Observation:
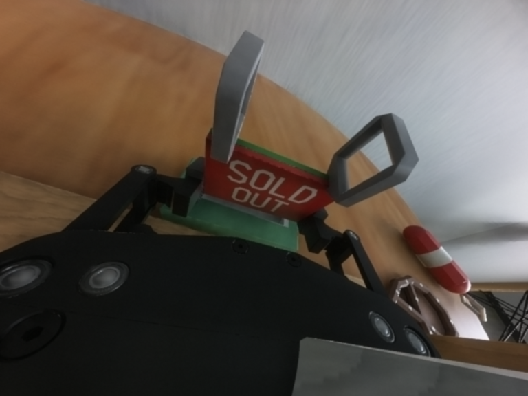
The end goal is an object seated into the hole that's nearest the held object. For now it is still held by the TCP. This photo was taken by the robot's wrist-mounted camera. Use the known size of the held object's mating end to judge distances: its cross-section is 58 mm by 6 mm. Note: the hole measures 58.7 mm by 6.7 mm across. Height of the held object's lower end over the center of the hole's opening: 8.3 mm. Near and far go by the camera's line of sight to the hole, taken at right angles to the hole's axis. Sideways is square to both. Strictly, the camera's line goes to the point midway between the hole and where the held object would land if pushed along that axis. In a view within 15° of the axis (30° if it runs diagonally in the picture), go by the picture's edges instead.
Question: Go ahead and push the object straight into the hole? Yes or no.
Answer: No. Swing the object's tail end 9 deg away from the viewer, pivoting on its lower end. Move the object 5 mm to the left. Then guide it straight in.

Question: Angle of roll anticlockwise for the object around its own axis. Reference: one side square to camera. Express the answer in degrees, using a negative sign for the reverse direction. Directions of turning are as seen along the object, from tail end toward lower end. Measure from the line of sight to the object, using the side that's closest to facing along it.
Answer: +22
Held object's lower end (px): [254, 204]
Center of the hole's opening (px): [243, 207]
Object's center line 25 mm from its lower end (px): [269, 184]
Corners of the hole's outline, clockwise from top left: [199, 186], [284, 216], [283, 225], [195, 195]
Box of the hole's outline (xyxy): [195, 186, 284, 225]
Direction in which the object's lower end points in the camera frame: [-0.34, 0.41, 0.85]
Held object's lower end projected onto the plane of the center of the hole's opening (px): [249, 211]
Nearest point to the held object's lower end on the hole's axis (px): [247, 200]
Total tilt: 9 deg
